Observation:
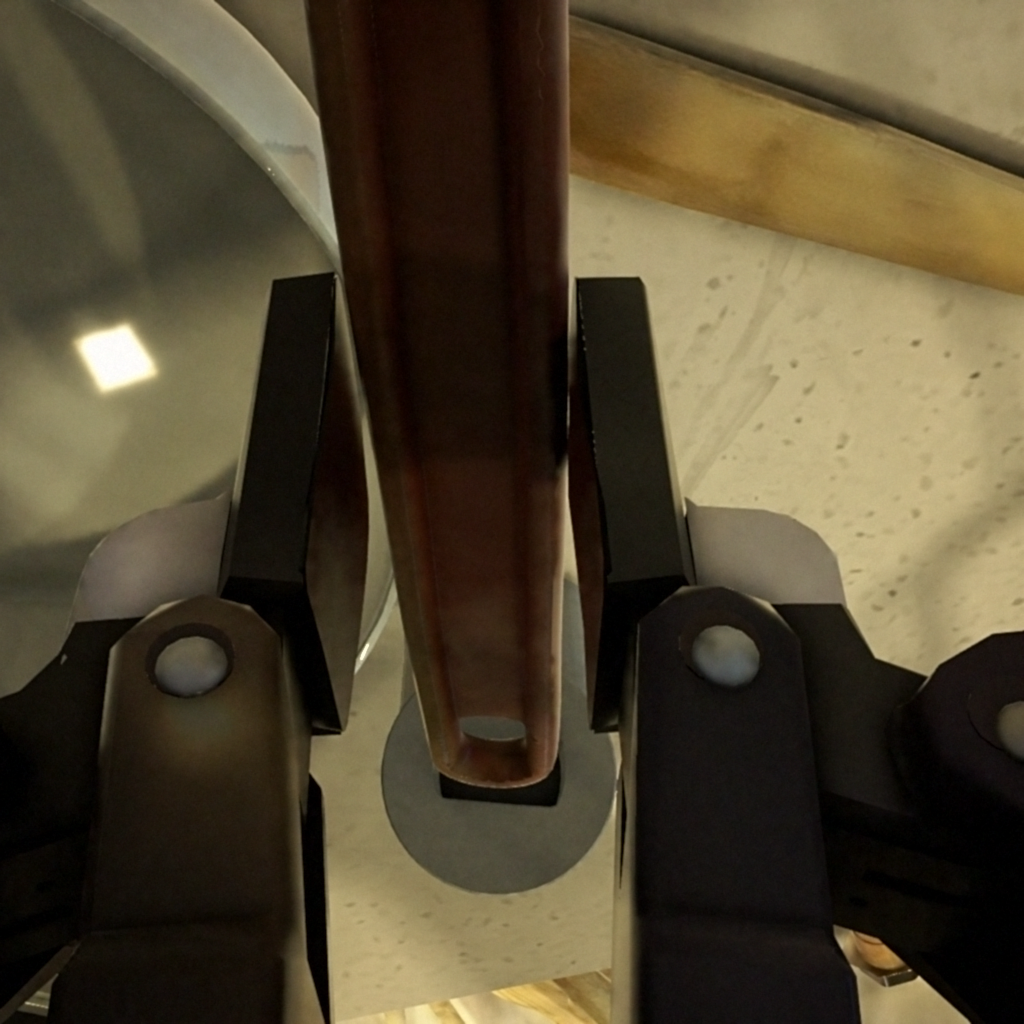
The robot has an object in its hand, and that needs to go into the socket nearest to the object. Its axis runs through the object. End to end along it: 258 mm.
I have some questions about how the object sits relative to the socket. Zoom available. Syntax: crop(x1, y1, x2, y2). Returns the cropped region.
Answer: crop(280, 490, 690, 900)
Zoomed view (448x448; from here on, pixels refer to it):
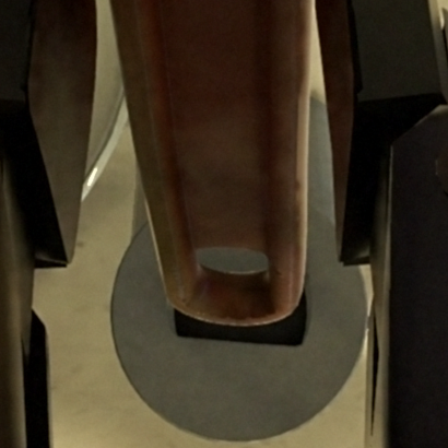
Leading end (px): (235, 305)
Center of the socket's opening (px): (239, 308)
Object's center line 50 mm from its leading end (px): (226, 153)
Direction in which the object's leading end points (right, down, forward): [0.01, 0.55, 0.84]
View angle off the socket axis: 5°

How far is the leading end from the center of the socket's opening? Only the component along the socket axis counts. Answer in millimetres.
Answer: Can't tell exactly from nearly end-on: roughly 21 to 46 mm. A look from the side would help.
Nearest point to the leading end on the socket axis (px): (237, 290)
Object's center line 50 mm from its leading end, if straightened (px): (230, 270)
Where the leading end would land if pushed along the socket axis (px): (238, 322)

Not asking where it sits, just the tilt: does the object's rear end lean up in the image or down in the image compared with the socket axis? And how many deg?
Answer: Up, 17°

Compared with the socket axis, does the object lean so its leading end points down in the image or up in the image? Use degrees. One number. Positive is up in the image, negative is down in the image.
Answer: -17

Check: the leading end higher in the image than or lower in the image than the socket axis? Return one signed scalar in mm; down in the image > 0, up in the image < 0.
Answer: 2.3

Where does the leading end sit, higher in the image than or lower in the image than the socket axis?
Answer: Lower

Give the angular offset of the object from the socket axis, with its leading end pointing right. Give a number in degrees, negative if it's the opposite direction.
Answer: 1
